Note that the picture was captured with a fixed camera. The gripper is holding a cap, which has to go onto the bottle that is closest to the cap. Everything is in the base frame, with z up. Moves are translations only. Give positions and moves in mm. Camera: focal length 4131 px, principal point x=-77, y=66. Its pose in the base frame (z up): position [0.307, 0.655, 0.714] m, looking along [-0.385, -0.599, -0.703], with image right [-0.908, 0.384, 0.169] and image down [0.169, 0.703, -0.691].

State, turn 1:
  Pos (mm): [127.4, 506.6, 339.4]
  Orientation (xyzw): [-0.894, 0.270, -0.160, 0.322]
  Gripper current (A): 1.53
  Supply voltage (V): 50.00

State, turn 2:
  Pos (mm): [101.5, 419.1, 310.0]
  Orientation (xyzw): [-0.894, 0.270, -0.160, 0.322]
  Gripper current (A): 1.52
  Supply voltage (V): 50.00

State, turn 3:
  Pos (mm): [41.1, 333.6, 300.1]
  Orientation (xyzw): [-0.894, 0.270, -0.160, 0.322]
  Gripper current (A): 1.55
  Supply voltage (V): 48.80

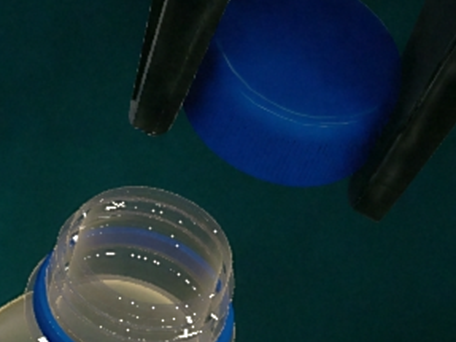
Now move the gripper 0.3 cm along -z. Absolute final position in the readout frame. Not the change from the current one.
[41.1, 333.6, 297.1]
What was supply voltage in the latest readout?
48.80 V
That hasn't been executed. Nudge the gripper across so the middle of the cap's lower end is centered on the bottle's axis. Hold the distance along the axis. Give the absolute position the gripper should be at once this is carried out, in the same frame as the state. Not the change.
[55.4, 333.4, 300.1]
